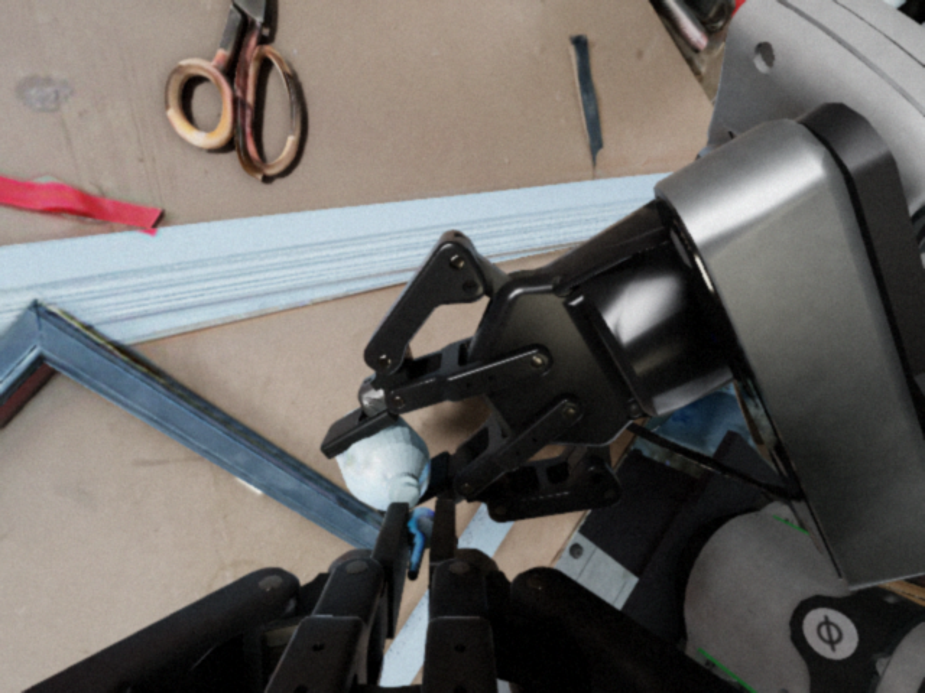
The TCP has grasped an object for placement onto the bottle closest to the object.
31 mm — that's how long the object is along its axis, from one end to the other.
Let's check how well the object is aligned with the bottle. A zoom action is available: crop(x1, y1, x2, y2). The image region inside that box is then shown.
crop(370, 450, 520, 600)
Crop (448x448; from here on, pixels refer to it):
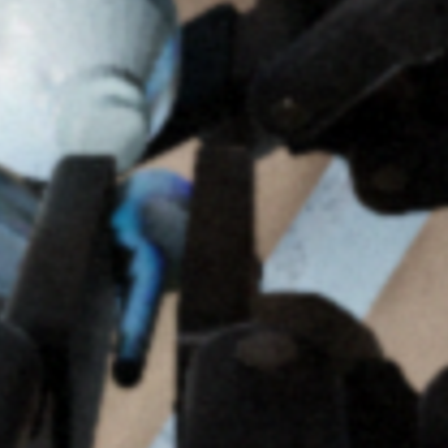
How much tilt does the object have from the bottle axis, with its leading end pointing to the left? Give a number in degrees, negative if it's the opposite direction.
-23
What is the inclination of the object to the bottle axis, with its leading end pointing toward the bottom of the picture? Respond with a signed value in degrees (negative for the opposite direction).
5
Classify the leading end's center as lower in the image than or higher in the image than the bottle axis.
lower
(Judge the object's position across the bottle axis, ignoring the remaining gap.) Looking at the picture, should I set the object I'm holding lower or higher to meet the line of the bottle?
higher
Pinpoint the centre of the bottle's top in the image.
(113, 140)
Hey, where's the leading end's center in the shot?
(155, 225)
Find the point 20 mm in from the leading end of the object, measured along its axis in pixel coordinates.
(136, 308)
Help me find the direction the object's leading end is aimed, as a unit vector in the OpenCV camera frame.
[0.01, -0.03, 1.00]
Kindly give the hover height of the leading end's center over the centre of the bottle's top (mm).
18 mm
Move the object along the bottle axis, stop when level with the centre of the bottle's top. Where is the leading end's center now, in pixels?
(111, 159)
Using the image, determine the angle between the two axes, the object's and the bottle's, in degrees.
24 degrees
